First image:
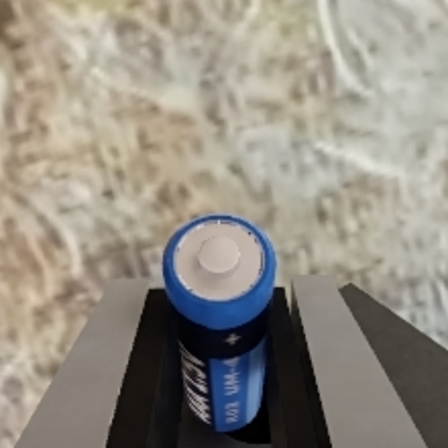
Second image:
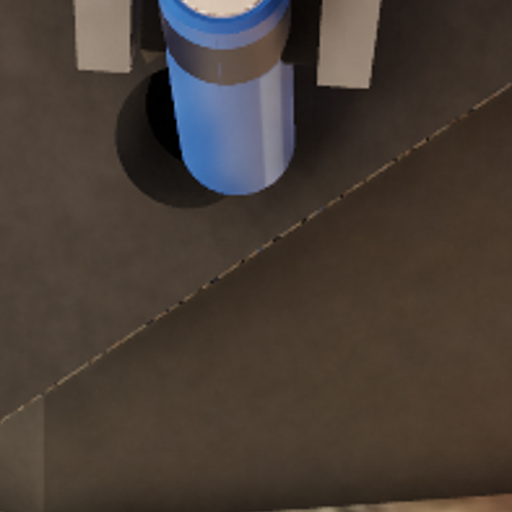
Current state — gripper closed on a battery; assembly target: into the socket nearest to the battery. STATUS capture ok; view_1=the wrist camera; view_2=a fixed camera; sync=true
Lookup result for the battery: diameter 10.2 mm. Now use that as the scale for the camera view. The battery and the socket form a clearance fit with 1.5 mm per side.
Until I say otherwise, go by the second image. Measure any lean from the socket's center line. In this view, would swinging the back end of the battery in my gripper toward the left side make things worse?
No
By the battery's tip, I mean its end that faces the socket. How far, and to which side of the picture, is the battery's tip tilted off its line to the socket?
2° to the left
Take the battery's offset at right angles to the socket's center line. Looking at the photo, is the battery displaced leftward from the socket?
No
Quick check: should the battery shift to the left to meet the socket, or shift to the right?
It should shift to the left.
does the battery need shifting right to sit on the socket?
no
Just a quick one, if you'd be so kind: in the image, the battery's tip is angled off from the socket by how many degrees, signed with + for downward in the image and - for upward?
+26°
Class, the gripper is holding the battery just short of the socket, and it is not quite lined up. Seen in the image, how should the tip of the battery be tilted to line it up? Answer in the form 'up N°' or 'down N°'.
up 26°
